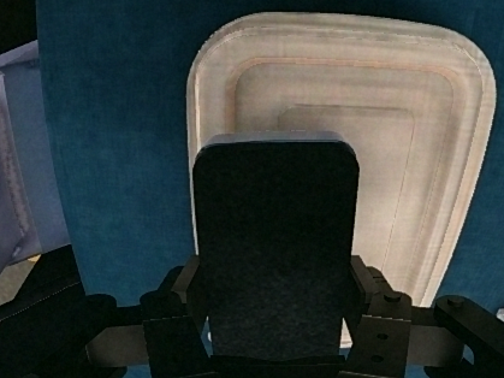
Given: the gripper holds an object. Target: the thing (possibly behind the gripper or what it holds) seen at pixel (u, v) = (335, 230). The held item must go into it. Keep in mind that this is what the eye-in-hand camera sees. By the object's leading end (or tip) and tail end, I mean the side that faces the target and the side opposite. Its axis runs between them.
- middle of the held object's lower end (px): [274, 263]
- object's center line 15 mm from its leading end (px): [275, 284]
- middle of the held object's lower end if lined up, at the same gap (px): [339, 251]
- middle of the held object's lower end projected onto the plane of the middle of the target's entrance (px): [274, 242]
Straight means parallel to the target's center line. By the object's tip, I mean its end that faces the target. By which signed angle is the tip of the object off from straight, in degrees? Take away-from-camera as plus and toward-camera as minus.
+8°
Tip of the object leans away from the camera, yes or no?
Yes
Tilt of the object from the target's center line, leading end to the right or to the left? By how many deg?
1° left
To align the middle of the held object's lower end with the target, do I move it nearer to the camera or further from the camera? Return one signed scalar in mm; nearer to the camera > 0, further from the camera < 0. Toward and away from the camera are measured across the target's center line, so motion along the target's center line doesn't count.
2.6
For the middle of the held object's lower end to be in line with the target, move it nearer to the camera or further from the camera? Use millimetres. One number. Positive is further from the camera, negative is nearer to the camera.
-2.6
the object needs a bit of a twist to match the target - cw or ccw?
cw
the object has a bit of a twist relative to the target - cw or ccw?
ccw
